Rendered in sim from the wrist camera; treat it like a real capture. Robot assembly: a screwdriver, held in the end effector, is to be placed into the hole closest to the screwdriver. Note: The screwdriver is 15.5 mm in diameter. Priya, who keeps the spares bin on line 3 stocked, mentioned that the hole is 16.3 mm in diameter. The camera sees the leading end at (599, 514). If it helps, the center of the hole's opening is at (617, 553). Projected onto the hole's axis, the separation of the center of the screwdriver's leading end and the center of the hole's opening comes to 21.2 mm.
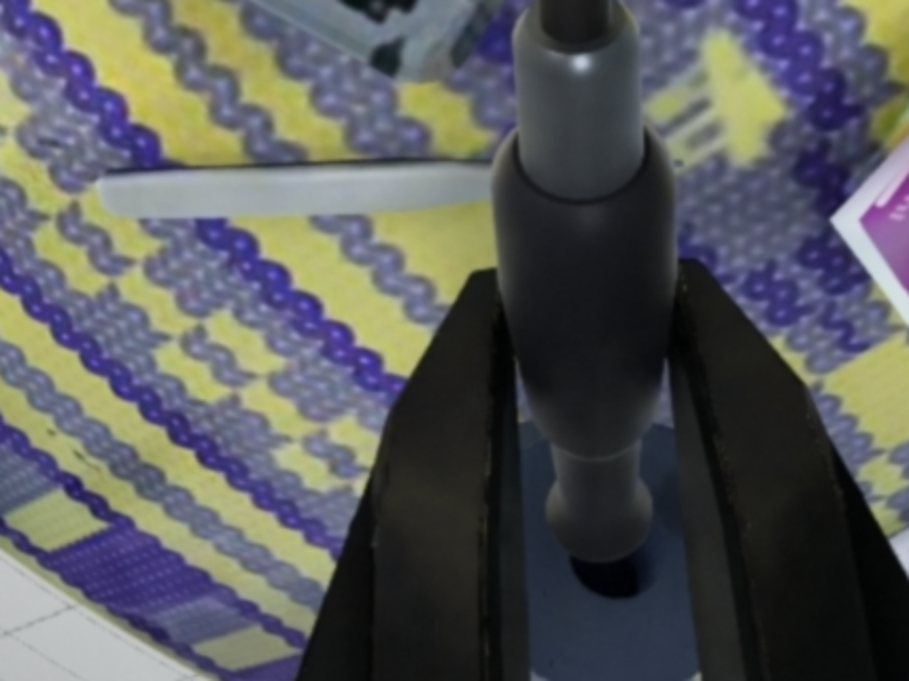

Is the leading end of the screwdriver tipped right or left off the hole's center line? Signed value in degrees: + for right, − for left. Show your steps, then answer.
Leading end at (599, 514)
50 mm back along its center line: (593, 392)
If it were straight, that would be at (650, 401)
The difference has a component of 56.3 px left
At about 9.82 px/mm, that's 56.3 / 9.82 = 5.7 mm
Its back end leans asin(5.7 / 50) = 7° that way, so its leading end points right
Answer: +7

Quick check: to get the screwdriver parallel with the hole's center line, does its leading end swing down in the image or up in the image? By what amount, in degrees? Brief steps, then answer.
Leading end at (599, 514)
50 mm back along its center line: (593, 392)
If it were straight, that would be at (650, 401)
The difference has a component of 8.9 px up in the image
At about 8.96 px/mm, that's 8.9 / 8.96 = 1.0 mm
Its back end leans asin(1.0 / 50) = 1° that way, so its leading end points down in the image
Answer: 1° up

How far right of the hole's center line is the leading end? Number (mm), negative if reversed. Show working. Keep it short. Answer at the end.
Leading end at (599, 514), hole at (617, 553)
Gap along the axis ≈ 21.2 mm
Pushed straight in, it lands at (586, 542)
Its miss has a component of 31.1 px left
Scale that way ≈ 5.88 px/mm
Offset = 31.1 / 5.88 = 5.3 mm
Answer: -5.3

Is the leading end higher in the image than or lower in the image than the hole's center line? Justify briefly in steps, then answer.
Leading end at (599, 514), hole at (617, 553)
Gap along the axis ≈ 21.2 mm
Pushed straight in, it lands at (586, 542)
Its miss has a component of 11.3 px up in the image
Scale that way ≈ 5.47 px/mm
Offset = 11.3 / 5.47 = 2.1 mm
Answer: higher

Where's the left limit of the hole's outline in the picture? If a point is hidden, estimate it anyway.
(569, 553)

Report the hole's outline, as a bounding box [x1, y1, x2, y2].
[569, 509, 665, 599]

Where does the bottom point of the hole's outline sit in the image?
(618, 599)

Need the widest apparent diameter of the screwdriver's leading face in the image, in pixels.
105

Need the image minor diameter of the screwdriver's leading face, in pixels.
96
